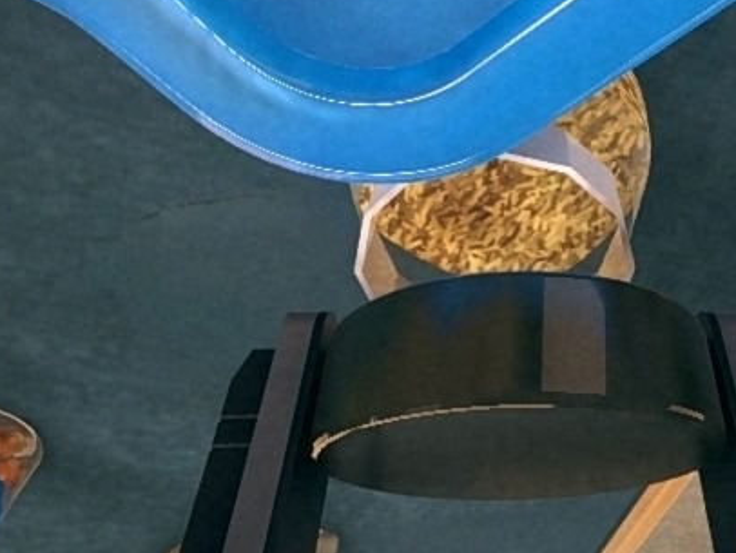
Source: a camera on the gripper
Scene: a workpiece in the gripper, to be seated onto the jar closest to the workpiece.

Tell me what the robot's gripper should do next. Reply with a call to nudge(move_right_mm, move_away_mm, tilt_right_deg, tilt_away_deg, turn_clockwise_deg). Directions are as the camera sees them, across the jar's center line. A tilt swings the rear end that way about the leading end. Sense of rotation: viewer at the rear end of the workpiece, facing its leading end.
nudge(-4.6, 0.5, -1, -20, 0)

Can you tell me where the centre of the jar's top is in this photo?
[495, 270]

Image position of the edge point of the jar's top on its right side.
[633, 271]

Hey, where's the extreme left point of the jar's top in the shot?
[355, 268]

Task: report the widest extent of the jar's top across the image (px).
278 px

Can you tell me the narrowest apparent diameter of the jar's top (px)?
210 px

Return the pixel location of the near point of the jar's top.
[496, 152]

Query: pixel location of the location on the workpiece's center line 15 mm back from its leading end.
[519, 446]

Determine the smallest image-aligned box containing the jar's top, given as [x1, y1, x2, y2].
[356, 153, 634, 363]

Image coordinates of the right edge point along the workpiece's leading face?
[698, 350]

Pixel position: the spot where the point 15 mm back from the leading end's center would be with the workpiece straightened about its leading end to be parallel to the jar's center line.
[519, 431]

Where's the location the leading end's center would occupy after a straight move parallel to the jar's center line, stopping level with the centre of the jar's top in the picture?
[518, 268]
